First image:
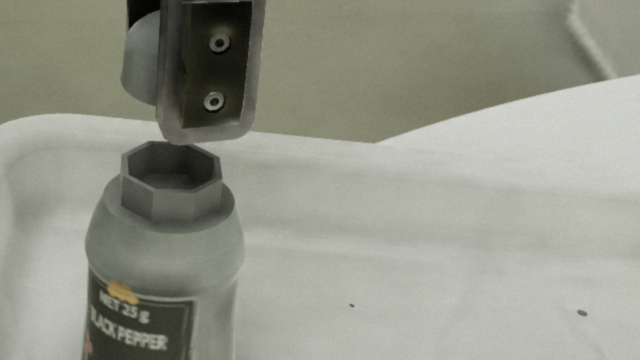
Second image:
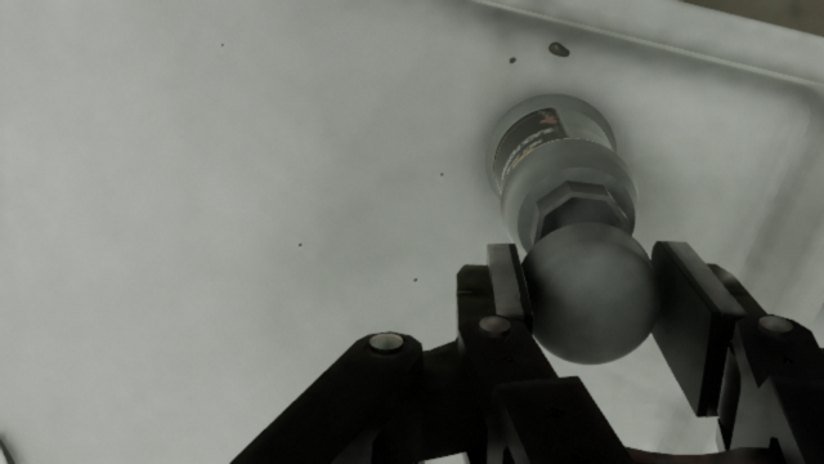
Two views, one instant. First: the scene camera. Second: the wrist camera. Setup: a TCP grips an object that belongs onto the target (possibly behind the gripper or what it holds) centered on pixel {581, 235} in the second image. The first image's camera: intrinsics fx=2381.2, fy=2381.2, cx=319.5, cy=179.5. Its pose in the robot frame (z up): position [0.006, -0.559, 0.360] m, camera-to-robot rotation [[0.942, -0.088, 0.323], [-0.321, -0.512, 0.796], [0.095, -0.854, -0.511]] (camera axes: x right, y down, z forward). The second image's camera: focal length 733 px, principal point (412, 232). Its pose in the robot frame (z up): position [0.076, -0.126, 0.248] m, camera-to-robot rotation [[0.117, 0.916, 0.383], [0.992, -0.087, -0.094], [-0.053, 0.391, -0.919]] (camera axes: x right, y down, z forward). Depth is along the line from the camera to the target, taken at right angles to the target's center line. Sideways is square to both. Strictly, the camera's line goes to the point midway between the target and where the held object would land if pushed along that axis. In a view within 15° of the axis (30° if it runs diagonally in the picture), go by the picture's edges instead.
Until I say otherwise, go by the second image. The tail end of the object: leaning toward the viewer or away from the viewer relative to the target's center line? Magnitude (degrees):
Toward, 4°
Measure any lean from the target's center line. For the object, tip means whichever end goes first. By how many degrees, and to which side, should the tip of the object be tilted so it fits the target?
3° to the right
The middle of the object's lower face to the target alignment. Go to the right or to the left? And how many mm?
Right, 3.6 mm
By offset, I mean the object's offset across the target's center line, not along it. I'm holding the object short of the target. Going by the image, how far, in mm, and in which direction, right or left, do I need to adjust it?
3.6 mm, right
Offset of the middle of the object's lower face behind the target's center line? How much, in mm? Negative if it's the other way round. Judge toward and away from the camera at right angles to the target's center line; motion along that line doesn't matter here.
0.4
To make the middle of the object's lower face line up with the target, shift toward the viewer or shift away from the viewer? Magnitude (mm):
Toward, 0.4 mm
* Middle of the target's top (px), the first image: (171, 166)
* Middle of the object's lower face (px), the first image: (188, 76)
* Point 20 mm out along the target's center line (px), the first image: (177, 92)
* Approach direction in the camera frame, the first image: [-0.10, 0.85, 0.51]
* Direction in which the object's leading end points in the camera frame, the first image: [-0.01, 0.86, 0.51]
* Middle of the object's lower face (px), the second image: (584, 288)
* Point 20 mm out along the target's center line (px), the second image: (594, 270)
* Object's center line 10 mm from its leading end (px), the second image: (593, 306)
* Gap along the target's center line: 25.7 mm
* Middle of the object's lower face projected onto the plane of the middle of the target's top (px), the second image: (568, 242)
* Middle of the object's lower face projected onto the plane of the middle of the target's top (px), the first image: (181, 173)
